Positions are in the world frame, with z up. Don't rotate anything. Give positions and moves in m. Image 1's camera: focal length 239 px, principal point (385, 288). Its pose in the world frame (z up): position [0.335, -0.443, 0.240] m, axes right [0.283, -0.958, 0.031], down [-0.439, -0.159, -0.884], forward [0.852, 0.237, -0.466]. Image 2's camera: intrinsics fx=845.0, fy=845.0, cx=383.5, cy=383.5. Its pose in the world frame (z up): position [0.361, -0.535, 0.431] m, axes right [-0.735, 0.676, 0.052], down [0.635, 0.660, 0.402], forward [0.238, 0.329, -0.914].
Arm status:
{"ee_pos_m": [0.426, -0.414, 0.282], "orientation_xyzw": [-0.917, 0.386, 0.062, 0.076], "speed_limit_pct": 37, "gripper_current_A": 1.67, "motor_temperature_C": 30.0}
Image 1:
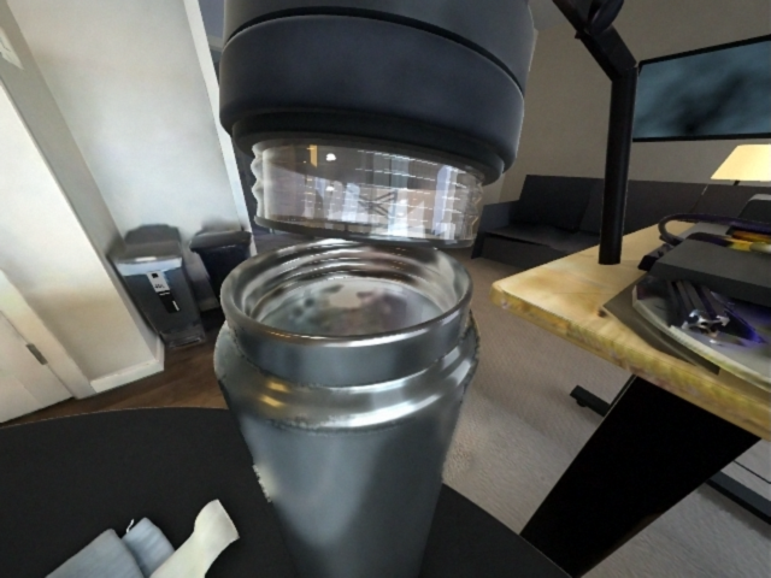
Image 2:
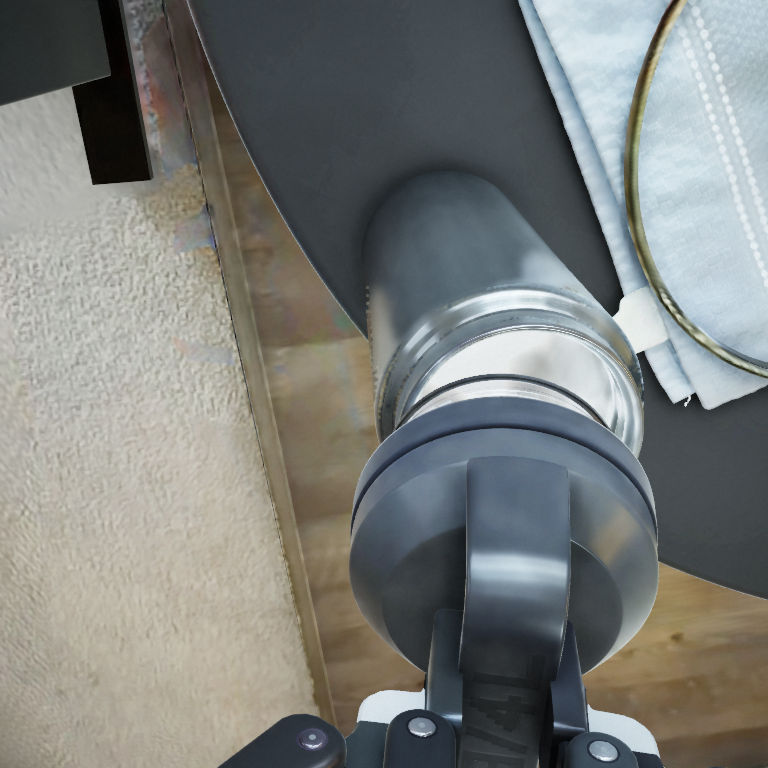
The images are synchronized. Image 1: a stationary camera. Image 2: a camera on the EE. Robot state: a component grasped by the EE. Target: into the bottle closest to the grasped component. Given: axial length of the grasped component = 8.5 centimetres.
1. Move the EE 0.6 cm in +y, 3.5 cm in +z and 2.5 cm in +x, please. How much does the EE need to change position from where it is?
[0.025, 0.006, 0.035]
